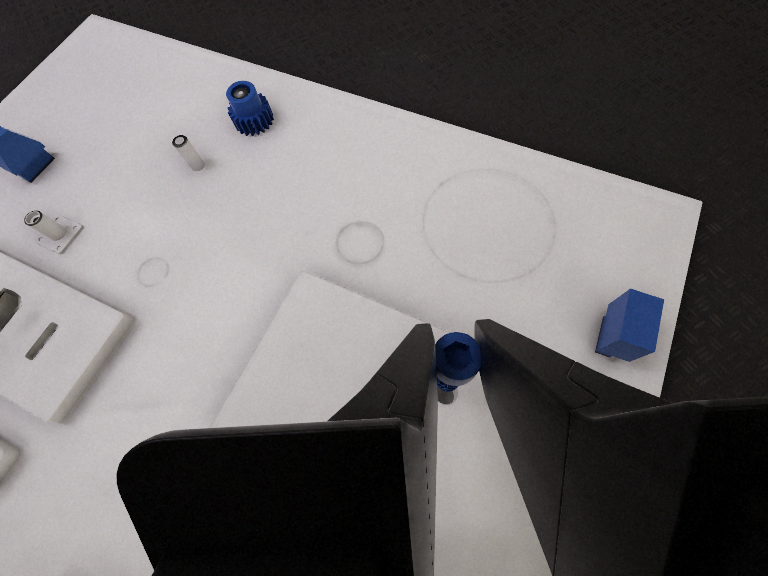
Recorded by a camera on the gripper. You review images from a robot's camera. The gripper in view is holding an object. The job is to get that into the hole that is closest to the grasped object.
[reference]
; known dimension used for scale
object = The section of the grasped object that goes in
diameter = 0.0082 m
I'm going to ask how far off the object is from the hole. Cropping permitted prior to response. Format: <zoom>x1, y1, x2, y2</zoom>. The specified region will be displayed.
<zoom>370, 320, 470, 420</zoom>
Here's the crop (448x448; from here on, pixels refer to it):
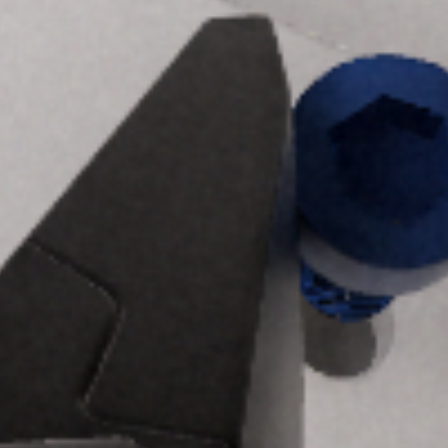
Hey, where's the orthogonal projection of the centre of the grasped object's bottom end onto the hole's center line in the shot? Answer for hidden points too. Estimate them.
(369, 276)
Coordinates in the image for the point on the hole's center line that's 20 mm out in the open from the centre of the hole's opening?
(362, 287)
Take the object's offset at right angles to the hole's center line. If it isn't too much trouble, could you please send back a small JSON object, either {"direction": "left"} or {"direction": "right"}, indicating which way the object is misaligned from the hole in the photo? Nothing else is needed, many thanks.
{"direction": "left"}
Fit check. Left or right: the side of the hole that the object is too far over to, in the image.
Left
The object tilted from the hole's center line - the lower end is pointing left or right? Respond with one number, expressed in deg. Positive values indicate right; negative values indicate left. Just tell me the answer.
-1
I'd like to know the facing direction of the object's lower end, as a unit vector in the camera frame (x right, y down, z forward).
[0.05, 0.42, 0.91]
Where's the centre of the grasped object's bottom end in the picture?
(346, 262)
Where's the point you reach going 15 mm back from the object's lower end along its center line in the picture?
(369, 211)
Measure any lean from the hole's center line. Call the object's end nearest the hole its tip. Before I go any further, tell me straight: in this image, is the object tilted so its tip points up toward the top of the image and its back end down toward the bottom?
No
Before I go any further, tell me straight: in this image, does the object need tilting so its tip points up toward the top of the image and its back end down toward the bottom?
Yes
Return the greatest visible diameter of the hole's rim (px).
112
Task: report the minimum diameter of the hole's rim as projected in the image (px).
105
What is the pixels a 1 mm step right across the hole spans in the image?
12.0
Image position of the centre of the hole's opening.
(339, 322)
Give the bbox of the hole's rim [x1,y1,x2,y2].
[285, 268, 393, 377]
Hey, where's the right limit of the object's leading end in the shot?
(405, 262)
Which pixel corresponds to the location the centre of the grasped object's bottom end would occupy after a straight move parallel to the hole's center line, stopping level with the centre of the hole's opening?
(320, 310)
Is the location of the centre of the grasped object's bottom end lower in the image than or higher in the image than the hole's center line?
Higher
